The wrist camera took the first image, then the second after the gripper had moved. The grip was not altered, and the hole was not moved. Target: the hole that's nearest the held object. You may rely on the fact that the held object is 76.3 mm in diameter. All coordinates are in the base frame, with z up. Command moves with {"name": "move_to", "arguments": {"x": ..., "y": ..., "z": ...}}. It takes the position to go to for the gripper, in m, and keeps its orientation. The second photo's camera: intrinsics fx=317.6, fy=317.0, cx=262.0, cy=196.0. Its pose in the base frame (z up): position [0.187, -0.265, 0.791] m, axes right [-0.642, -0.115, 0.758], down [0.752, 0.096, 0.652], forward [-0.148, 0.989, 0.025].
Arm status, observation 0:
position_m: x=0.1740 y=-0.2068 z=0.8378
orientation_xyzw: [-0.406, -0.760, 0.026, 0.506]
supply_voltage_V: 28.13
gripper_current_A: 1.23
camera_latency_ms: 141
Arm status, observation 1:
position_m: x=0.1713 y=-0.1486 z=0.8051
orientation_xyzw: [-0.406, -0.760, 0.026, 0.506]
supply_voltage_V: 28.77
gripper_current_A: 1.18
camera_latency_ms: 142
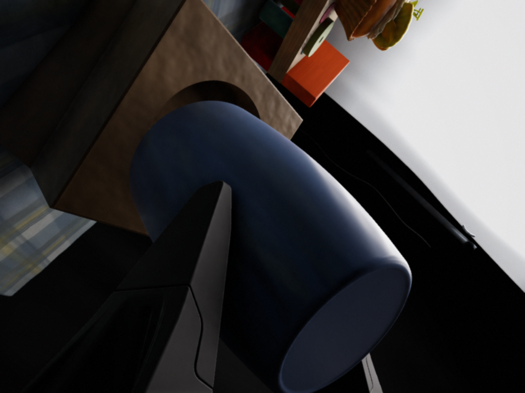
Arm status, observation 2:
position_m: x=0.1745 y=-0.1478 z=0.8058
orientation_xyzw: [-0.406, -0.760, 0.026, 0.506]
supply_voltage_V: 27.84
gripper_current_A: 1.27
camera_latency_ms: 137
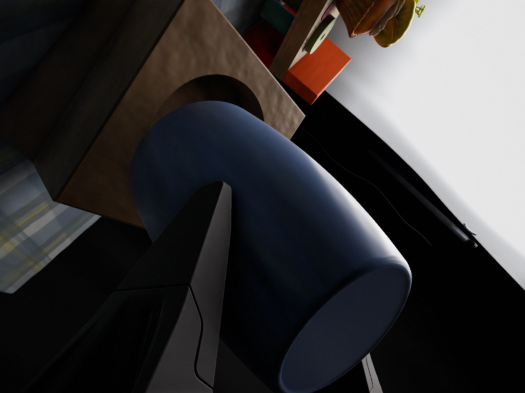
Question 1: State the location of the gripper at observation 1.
x=0.1713 y=-0.1486 z=0.8051

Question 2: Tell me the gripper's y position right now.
-0.1478

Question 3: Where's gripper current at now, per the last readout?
1.27 A
